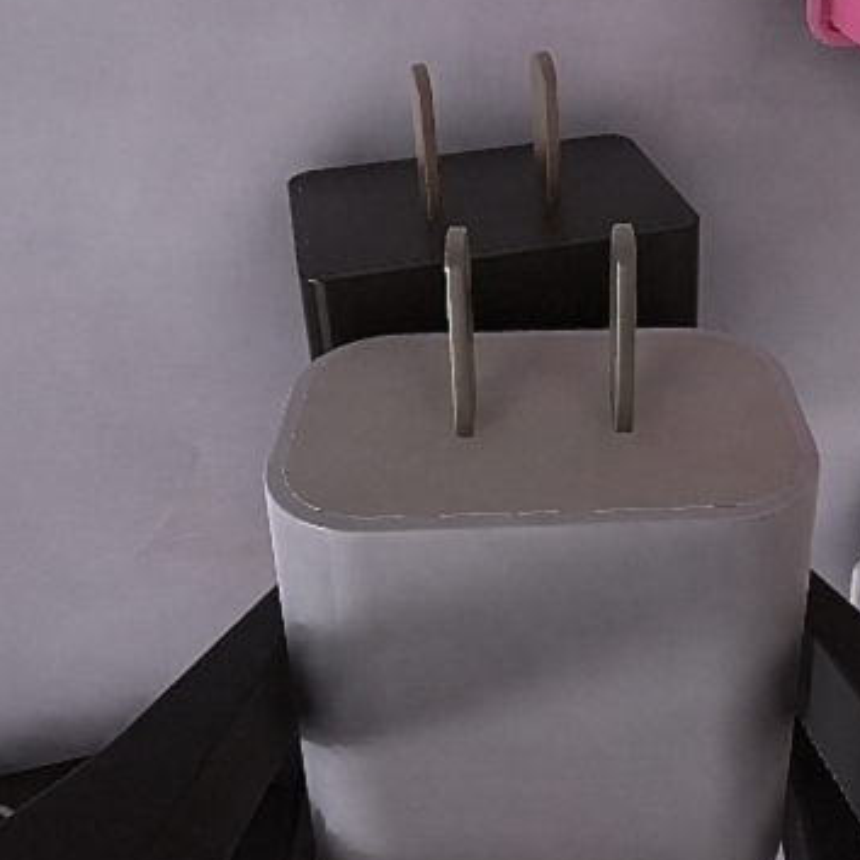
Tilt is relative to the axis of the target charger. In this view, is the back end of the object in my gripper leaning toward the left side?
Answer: Yes

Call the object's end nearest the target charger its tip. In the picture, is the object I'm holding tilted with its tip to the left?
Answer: No

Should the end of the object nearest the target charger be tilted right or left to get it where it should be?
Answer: left

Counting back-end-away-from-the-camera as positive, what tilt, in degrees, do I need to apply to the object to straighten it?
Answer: 4 degrees

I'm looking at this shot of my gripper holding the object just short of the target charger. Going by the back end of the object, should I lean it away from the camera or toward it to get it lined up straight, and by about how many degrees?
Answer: Away from the camera, 4°
